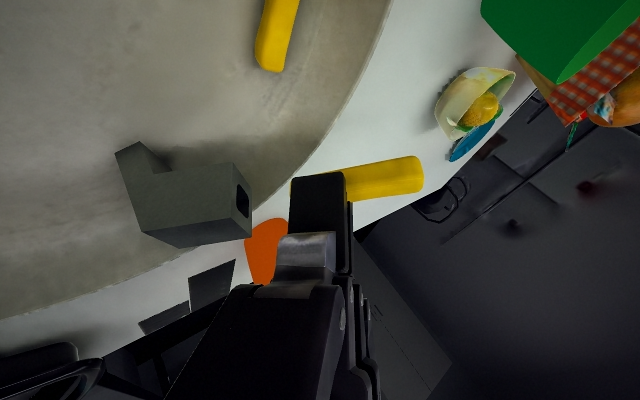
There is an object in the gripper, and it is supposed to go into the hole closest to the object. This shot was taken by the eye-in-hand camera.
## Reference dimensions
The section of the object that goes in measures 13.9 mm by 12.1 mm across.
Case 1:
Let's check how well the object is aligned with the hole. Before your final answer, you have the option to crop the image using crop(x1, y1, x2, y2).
crop(210, 40, 460, 290)
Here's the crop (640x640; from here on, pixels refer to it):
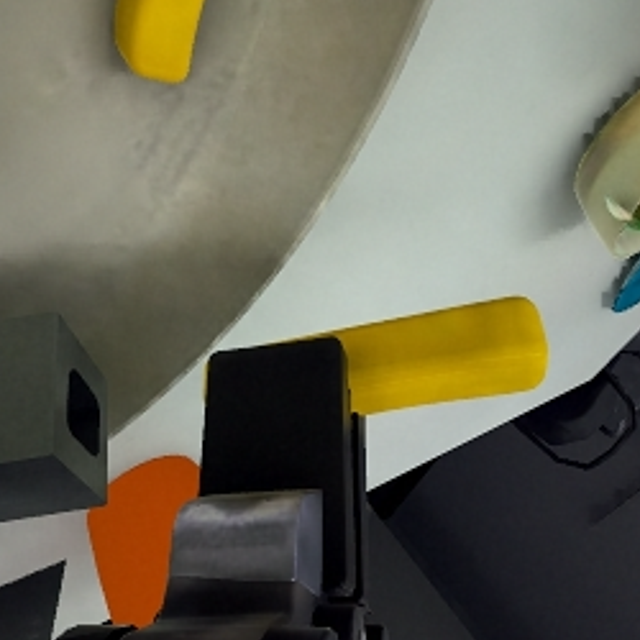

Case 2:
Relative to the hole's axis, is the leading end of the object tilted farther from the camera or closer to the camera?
farther

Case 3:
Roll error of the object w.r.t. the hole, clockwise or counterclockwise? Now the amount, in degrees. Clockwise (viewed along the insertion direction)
0 degrees

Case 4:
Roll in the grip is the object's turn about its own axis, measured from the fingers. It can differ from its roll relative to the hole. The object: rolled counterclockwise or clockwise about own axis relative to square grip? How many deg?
clockwise, 1 degree
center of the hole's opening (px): (84, 413)
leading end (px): (210, 397)
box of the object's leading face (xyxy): [196, 361, 222, 432]
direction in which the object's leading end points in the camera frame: [-0.96, 0.15, 0.24]
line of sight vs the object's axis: 70 degrees
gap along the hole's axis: 21.9 mm
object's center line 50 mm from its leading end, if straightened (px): (502, 350)
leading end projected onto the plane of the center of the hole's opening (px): (85, 417)
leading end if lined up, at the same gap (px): (209, 393)
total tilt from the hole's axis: 12 degrees
